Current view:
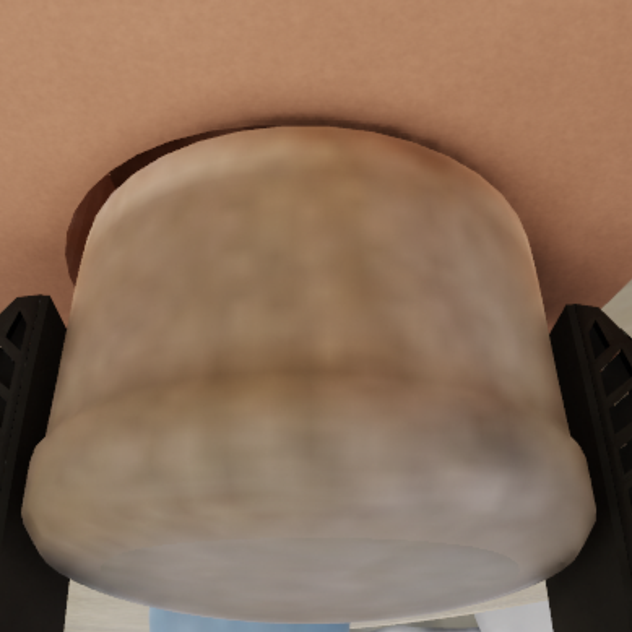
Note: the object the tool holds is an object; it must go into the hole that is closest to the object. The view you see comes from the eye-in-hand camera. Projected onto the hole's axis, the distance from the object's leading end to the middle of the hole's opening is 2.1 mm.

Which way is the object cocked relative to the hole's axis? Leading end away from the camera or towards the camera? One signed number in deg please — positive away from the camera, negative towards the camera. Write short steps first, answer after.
Leading end at (307, 287)
30 mm back along its center line: (308, 483)
If it were straight, that would be at (306, 485)
The difference has a component of 1.3 px towards the camera
At about 2.61 px/mm, that's 1.3 / 2.61 = 0.5 mm
Its tail end leans asin(0.5 / 30) = 1° that way, so its leading end points away from the camera
So: 1

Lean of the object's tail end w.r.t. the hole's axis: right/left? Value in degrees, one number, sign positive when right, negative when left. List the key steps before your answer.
Leading end at (307, 287)
30 mm back along its center line: (308, 483)
If it were straight, that would be at (306, 485)
The difference has a component of 1.7 px right
At about 8.19 px/mm, that's 1.7 / 8.19 = 0.2 mm
Its tail end leans asin(0.2 / 30) = 0° that way
So: 0

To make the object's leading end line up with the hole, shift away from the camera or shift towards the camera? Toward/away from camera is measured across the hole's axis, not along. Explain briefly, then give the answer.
Leading end at (307, 287), hole at (285, 290)
Gap along the axis ≈ 2.1 mm
Pushed straight in, it lands at (307, 276)
Its miss has a component of 15.0 px towards the camera
Scale that way ≈ 3.85 px/mm
Offset = 15.0 / 3.85 = 3.9 mm
So: away

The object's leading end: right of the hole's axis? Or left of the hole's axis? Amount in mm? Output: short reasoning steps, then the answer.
Leading end at (307, 287), hole at (285, 290)
Gap along the axis ≈ 2.1 mm
Pushed straight in, it lands at (307, 276)
Its miss has a component of 21.8 px right
Scale that way ≈ 6.73 px/mm
Offset = 21.8 / 6.73 = 3.2 mm
So: right, 3.2 mm
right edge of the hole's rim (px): (502, 292)
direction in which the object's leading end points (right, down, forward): [-0.04, -0.70, 0.72]
